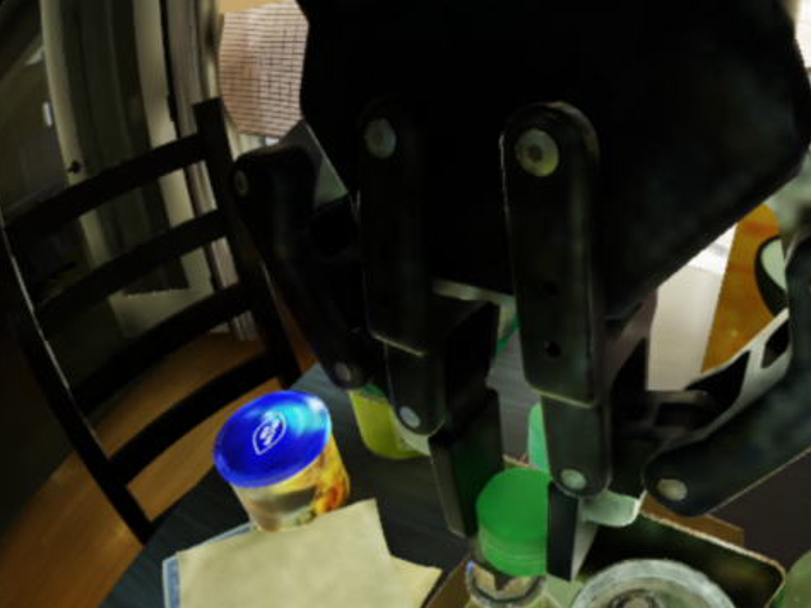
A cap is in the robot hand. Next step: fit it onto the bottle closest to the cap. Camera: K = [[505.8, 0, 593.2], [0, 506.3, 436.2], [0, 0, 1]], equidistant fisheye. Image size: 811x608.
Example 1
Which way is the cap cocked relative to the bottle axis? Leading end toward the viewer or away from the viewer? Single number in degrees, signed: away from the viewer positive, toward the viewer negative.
0
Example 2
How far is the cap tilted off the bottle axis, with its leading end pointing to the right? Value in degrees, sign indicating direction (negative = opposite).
0
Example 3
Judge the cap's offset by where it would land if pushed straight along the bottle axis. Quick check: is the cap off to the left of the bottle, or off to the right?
It's off to the right.
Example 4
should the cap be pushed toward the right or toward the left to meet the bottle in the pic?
toward the left
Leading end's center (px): (526, 541)
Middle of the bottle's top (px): (502, 545)
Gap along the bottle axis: 3.0 mm
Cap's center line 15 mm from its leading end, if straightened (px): (525, 508)
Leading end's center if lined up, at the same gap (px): (501, 539)
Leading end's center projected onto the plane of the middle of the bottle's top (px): (526, 547)
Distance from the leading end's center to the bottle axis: 7.0 mm
